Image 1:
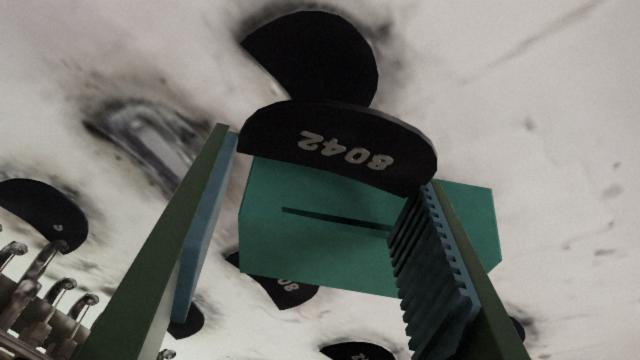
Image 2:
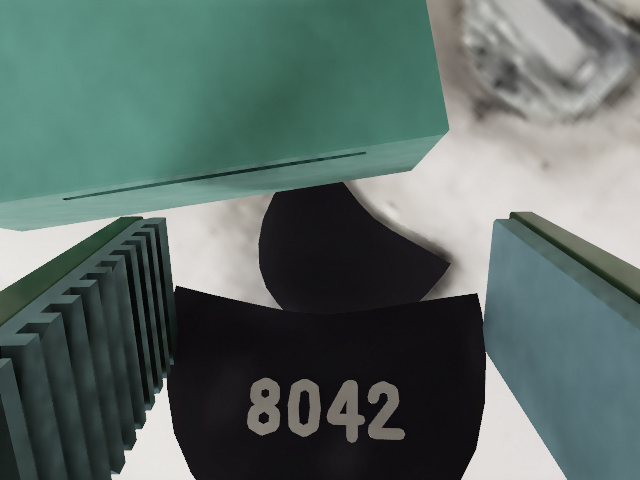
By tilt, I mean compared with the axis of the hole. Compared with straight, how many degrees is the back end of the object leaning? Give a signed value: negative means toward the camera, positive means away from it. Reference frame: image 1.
-12.6°

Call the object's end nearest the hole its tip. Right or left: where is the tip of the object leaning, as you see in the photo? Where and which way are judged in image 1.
left

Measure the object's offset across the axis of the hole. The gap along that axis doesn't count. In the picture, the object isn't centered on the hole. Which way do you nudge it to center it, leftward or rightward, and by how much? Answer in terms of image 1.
Rightward, 16 mm

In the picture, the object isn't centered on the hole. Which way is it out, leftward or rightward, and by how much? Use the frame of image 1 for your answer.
Leftward, 16 mm
